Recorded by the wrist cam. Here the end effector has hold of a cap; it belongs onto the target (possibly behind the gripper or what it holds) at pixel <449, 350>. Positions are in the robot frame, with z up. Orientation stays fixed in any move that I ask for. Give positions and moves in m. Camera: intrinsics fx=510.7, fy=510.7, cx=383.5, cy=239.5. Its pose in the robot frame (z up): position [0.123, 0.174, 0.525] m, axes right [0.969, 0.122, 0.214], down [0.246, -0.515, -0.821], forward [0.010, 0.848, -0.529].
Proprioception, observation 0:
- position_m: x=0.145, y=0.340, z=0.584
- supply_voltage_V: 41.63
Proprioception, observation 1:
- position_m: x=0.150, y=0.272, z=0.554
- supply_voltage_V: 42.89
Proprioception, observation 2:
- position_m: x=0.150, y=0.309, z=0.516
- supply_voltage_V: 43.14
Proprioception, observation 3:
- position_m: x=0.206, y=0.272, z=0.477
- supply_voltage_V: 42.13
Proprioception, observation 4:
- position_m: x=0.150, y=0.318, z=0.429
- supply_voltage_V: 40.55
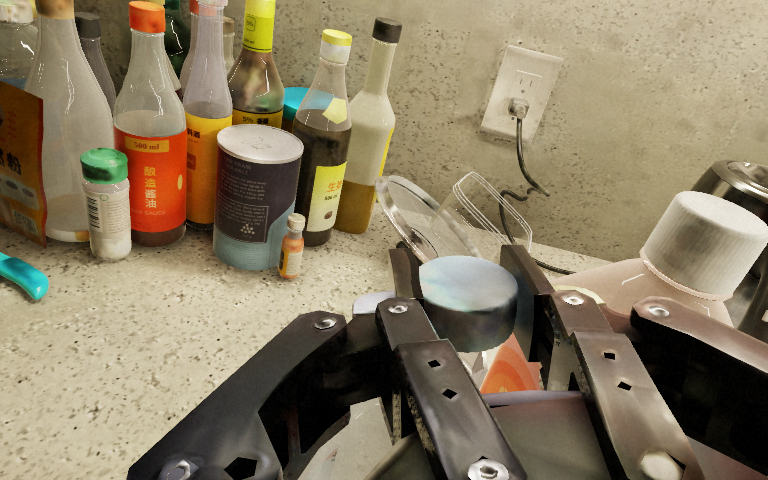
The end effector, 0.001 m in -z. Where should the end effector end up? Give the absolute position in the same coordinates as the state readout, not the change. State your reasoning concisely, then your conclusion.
Now at x=0.150, y=0.318, z=0.429
Move by x=0.000, y=0.000, z=-0.001
x: 0.150 + 0.000 = 0.150
y: 0.318 + 0.000 = 0.318
z: 0.429 - 0.001 = 0.428
Final answer: x=0.150, y=0.318, z=0.428
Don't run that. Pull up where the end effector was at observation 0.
x=0.145, y=0.340, z=0.584
